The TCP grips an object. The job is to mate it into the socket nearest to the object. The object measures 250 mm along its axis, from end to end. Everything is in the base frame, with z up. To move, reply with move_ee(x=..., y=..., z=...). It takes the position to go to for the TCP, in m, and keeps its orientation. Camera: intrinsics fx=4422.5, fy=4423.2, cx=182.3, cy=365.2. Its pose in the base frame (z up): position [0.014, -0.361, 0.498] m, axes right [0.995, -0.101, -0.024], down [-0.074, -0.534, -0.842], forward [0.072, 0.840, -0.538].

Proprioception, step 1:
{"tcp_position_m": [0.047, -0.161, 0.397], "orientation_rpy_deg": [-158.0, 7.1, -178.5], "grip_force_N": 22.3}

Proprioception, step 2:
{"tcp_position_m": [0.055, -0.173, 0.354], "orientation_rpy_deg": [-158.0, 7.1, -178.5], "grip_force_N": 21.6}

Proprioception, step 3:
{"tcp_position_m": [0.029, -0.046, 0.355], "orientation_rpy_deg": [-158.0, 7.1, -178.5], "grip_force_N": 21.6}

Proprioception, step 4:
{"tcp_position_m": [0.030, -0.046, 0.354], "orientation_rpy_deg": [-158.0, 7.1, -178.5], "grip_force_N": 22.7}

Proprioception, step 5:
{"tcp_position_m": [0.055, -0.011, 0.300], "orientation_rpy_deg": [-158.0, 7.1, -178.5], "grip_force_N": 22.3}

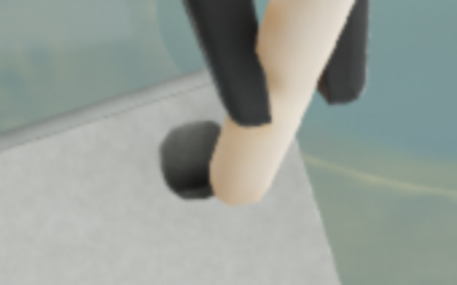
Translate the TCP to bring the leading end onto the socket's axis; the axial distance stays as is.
move_ee(x=0.052, y=-0.011, z=0.301)
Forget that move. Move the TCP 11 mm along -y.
move_ee(x=0.055, y=-0.022, z=0.300)
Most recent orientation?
[-158.0, 7.1, -178.5]
